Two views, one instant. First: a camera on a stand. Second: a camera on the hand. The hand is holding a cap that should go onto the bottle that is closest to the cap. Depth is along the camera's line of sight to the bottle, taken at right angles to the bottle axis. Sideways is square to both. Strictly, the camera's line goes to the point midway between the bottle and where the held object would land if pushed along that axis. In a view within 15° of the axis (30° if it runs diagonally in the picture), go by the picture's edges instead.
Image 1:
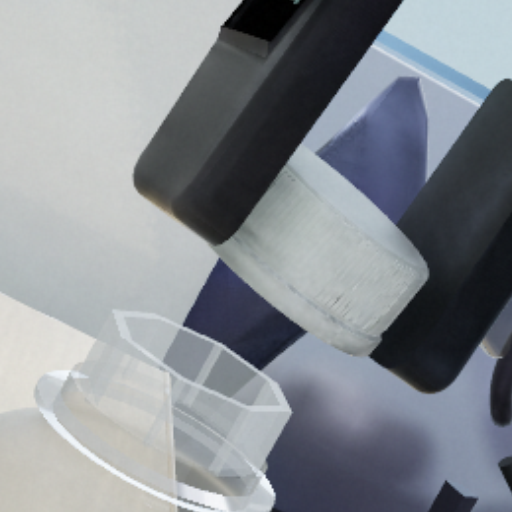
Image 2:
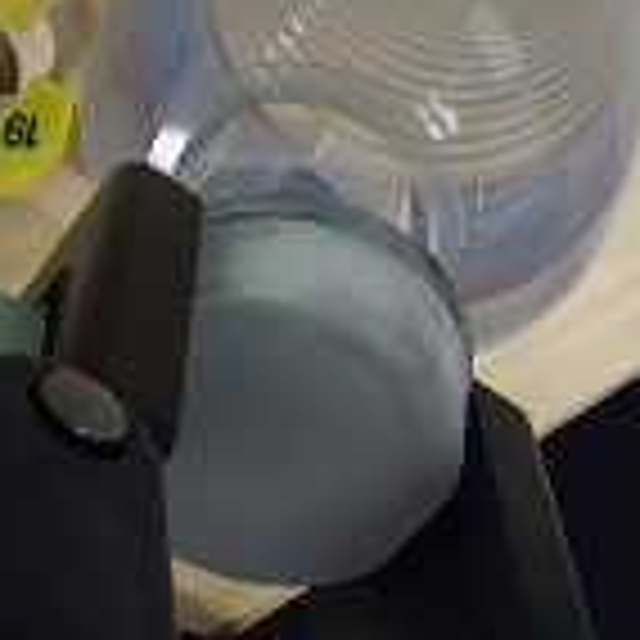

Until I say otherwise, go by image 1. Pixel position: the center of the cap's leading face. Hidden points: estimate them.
(273, 274)

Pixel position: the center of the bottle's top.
(202, 360)

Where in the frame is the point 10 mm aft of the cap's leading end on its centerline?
(329, 209)

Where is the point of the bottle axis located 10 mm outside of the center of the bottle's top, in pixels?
(243, 286)

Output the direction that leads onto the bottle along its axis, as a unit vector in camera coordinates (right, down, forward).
[-0.49, 0.85, 0.16]

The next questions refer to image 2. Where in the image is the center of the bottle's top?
(271, 271)

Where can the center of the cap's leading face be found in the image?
(288, 345)

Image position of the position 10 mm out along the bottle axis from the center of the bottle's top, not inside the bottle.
(243, 325)

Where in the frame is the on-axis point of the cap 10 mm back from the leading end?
(273, 431)

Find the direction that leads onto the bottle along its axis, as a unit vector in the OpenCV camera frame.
[0.20, -0.29, 0.94]

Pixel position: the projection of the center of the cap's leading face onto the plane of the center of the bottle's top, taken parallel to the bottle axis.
(319, 277)

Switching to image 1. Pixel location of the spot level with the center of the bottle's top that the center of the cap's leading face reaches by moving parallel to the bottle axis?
(223, 364)

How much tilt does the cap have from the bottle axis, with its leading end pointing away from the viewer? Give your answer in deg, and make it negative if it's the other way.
0.0

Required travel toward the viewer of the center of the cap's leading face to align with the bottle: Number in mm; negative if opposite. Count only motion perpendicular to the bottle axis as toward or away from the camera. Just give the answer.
3.5

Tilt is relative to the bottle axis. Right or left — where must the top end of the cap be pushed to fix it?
It must be pushed to the left.

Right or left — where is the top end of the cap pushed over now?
It is pushed over to the right.
